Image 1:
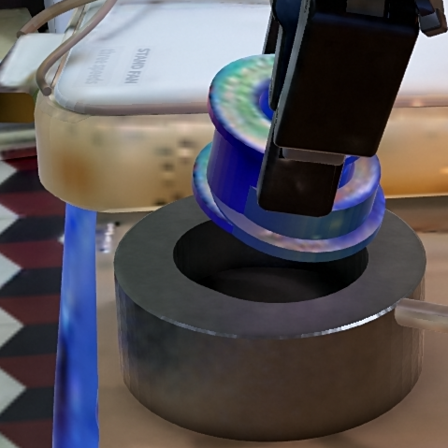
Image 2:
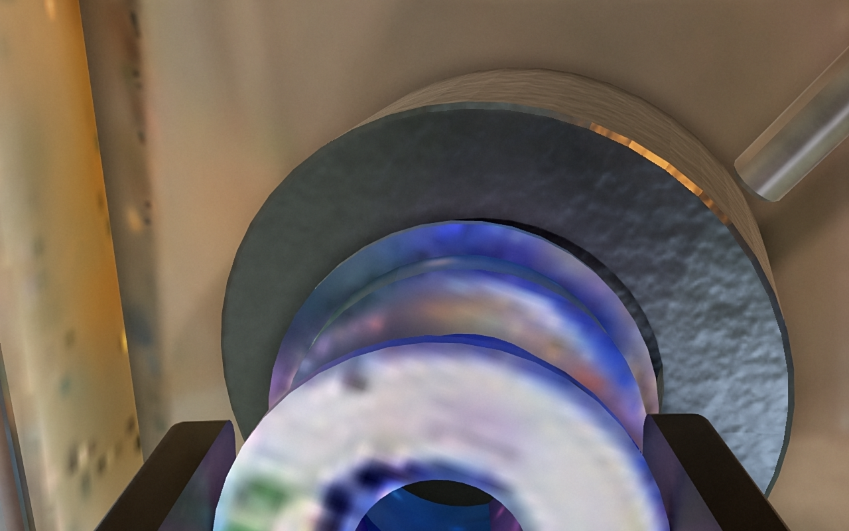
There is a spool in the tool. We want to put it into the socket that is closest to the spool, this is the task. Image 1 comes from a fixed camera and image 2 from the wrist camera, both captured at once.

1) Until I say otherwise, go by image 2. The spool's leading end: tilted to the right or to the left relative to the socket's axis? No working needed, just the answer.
left

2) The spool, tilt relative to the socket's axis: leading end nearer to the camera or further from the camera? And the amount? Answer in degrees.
16° further

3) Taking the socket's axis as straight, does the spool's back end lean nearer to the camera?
yes

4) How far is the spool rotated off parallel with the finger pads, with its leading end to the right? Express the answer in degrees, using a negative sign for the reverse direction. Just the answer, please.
1

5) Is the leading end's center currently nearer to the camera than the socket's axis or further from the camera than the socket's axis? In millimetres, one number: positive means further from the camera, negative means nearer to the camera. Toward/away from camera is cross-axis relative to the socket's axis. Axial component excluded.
-4.7

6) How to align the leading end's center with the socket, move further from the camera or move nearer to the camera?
further
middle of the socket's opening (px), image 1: (270, 255)
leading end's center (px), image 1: (286, 198)
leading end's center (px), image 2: (455, 423)
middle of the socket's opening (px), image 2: (484, 391)
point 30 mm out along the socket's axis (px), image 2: (440, 496)
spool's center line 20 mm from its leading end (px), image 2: (453, 475)
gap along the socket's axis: 19.4 mm
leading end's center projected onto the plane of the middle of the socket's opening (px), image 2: (482, 363)
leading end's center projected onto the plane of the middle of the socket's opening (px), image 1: (286, 254)
